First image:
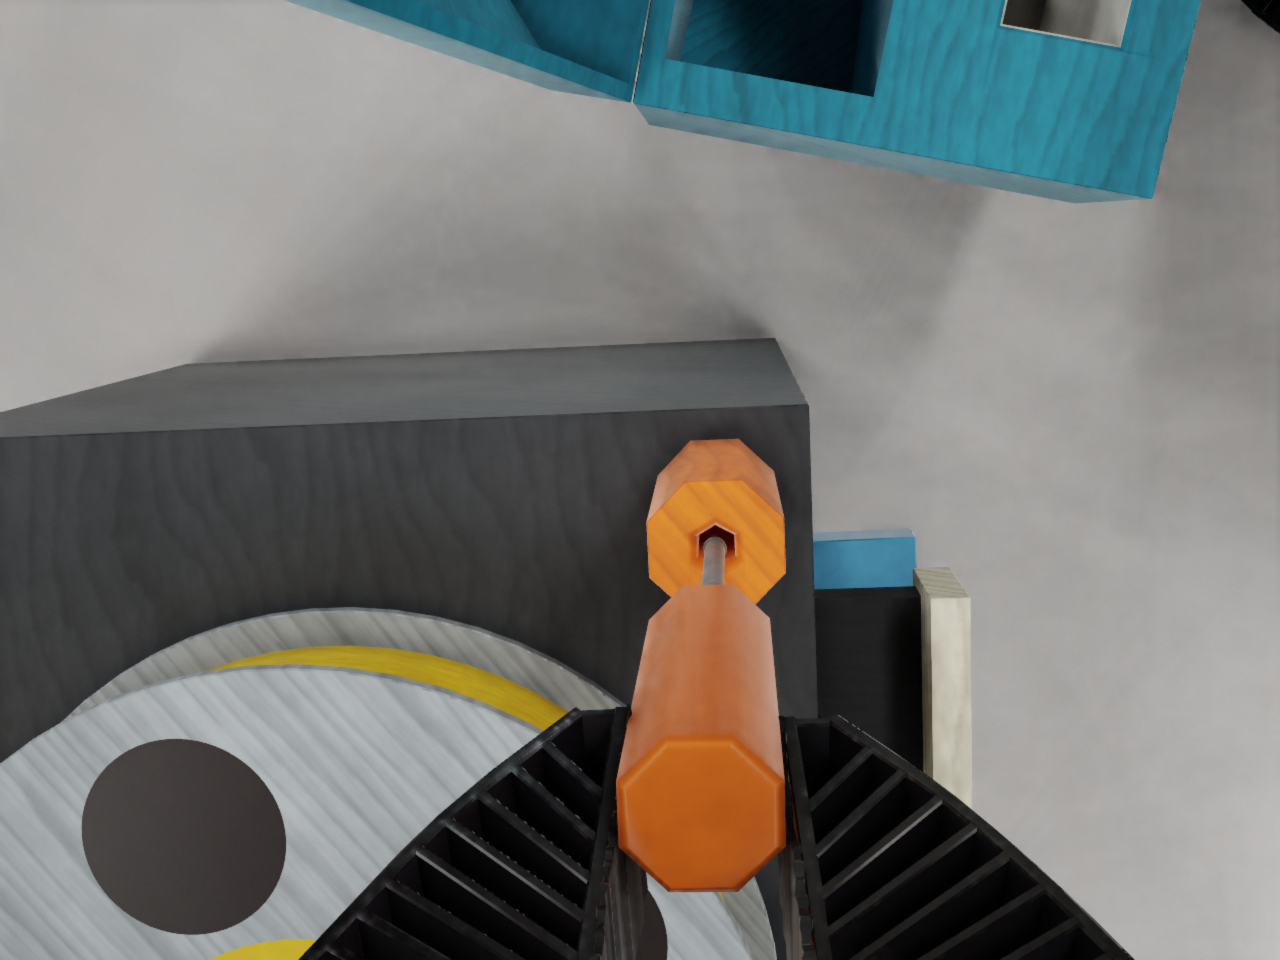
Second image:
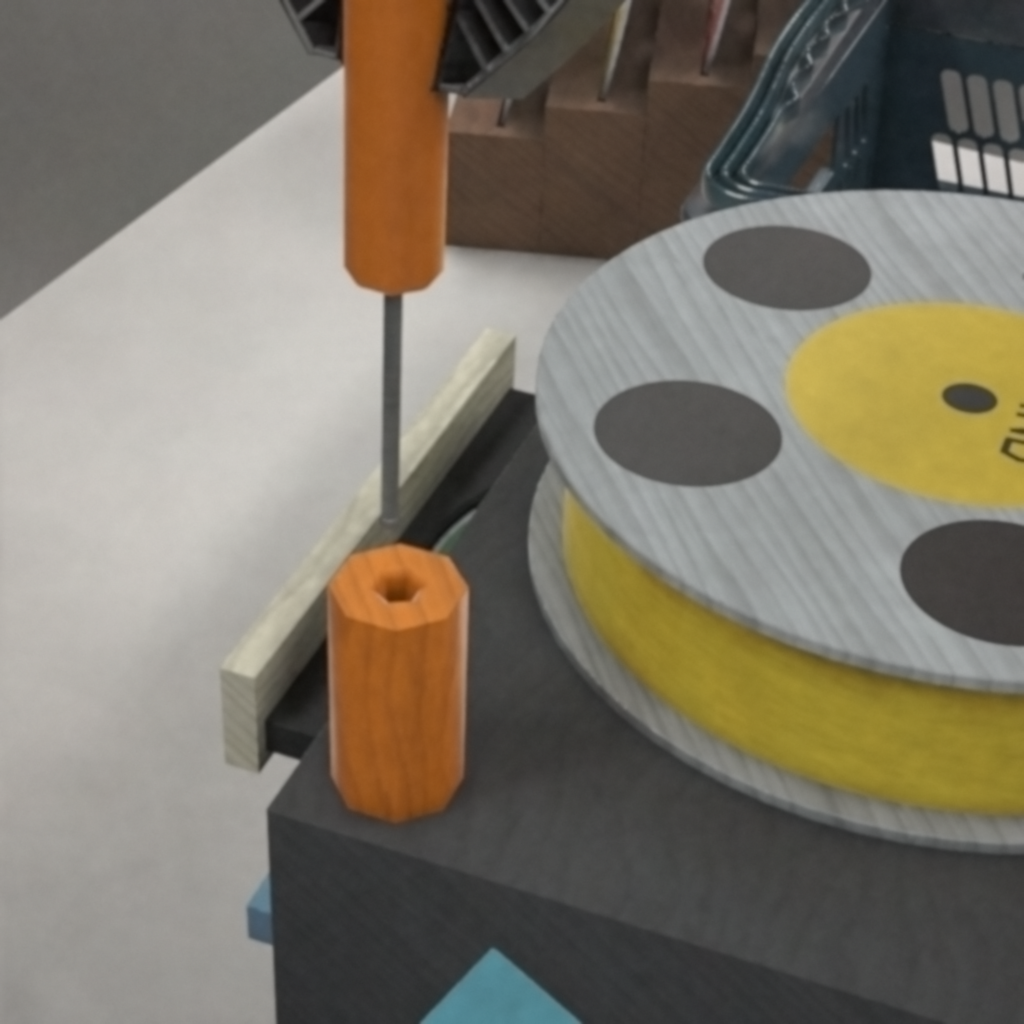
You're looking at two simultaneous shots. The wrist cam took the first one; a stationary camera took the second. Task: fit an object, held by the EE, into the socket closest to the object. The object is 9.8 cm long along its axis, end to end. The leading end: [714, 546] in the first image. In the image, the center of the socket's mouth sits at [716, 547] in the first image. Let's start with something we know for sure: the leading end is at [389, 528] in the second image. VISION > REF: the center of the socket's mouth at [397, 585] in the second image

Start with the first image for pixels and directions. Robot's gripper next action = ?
Shift the object 3.5 mm toward the bottom of the picture. Then slide it straight in.

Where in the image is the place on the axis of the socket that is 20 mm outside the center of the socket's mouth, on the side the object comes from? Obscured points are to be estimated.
[715, 577]

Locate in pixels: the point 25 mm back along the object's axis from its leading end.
[712, 589]

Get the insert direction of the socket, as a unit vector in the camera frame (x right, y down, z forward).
[0.05, -0.17, 0.98]

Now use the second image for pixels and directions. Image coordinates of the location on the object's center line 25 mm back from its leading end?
[391, 400]

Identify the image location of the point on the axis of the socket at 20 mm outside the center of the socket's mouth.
[398, 489]

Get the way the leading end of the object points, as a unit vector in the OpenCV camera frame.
[-0.05, 0.81, 0.59]

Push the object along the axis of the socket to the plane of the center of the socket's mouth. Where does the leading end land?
[389, 597]

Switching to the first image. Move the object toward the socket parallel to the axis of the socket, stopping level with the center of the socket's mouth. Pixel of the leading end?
[715, 526]
